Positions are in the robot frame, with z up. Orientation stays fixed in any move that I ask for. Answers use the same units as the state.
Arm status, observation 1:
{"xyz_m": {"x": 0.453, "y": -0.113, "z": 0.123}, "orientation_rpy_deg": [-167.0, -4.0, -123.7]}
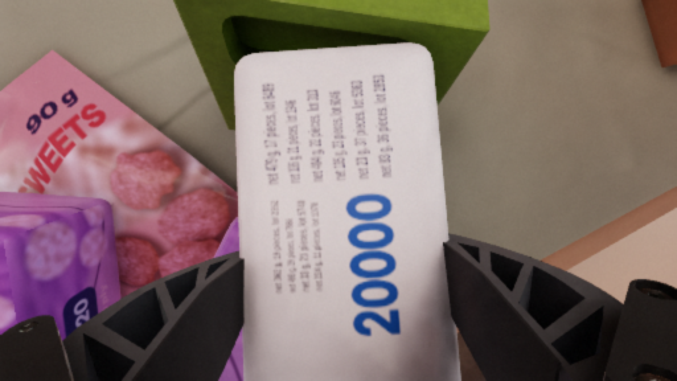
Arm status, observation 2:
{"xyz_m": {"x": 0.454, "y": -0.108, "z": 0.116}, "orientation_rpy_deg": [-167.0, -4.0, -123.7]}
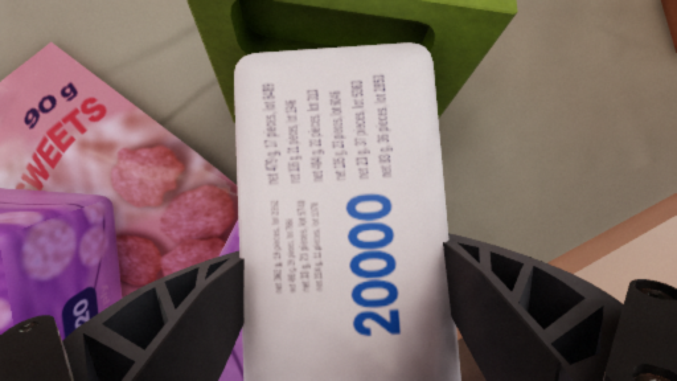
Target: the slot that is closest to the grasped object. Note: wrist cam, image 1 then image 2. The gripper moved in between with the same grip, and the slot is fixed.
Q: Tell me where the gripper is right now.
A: {"x": 0.454, "y": -0.108, "z": 0.116}
